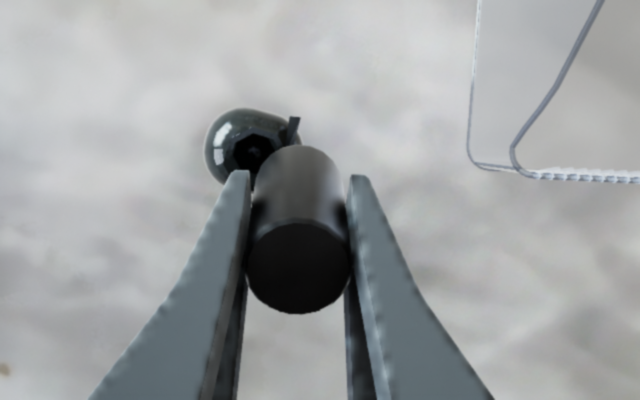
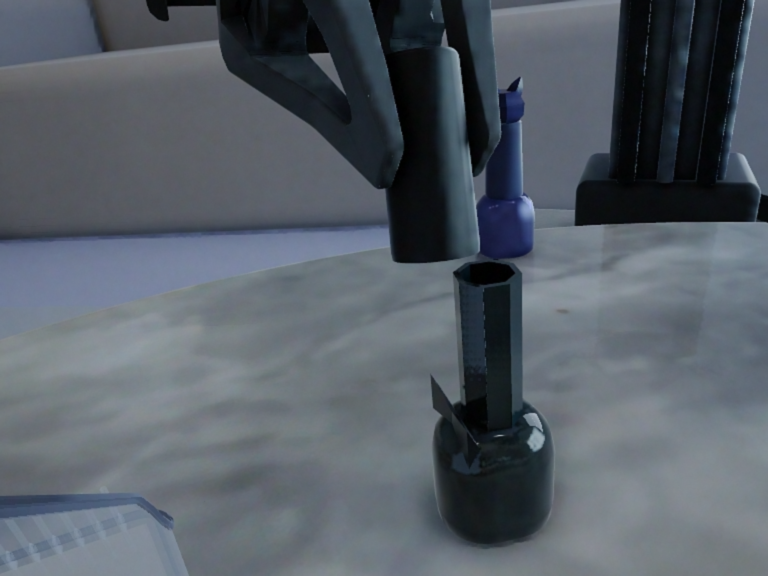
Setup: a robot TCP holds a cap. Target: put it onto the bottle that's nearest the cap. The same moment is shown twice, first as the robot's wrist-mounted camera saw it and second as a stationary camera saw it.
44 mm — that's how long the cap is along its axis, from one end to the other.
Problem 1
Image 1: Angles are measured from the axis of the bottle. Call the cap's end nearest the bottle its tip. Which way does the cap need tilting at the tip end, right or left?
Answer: Left
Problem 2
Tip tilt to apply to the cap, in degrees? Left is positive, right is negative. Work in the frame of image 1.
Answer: +5°
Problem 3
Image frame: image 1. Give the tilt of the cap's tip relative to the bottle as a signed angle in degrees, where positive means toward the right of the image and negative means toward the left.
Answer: +5°
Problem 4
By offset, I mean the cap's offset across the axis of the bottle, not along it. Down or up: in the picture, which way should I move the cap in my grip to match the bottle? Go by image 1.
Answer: up
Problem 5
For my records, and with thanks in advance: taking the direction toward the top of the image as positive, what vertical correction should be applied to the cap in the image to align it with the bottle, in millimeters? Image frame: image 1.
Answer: +6.0 mm
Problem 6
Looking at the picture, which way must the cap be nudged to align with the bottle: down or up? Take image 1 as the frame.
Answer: Up
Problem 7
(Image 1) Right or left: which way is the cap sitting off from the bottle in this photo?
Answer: right
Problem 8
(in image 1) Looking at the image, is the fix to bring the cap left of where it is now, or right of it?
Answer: The fix is to bring it left.
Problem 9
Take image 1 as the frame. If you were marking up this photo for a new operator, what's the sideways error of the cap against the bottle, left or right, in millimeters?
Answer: Right, 10.0 mm
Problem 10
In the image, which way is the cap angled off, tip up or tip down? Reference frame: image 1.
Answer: Tip up
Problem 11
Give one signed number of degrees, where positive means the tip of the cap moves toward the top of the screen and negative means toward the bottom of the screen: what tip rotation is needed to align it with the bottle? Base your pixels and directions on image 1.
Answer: -14
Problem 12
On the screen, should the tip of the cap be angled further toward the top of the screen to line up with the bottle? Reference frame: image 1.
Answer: No
